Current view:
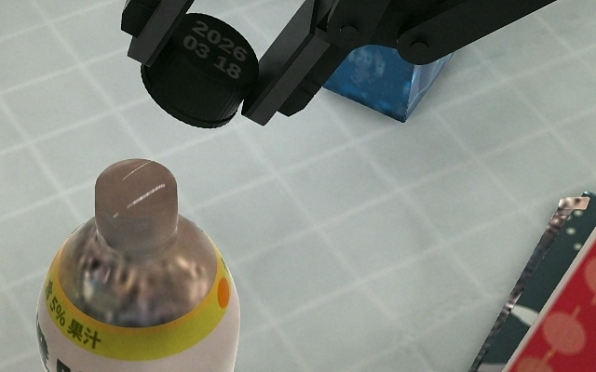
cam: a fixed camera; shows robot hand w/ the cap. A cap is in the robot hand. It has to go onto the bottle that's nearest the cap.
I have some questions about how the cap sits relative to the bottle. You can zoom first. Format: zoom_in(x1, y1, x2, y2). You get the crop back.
zoom_in(70, 0, 400, 330)
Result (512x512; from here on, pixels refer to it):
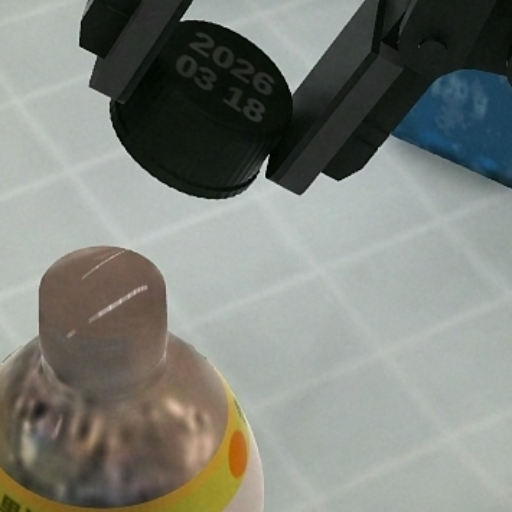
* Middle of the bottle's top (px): x=102, y=291
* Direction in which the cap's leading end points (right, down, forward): [-0.51, 0.61, 0.61]
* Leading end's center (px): x=183, y=135
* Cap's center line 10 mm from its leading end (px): x=209, y=100
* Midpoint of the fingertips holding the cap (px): x=218, y=89
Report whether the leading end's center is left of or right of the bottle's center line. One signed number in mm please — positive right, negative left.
15.7
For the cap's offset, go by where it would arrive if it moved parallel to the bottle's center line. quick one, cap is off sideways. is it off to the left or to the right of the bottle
to the right
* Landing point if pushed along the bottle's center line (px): x=182, y=290
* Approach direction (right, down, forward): [-0.05, 0.68, 0.73]
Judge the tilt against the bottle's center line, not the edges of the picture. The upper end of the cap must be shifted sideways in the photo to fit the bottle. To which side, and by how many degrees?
Left, 27°
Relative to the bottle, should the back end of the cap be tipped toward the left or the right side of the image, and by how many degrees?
Toward the left side, 27 degrees
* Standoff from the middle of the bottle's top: 41.4 mm
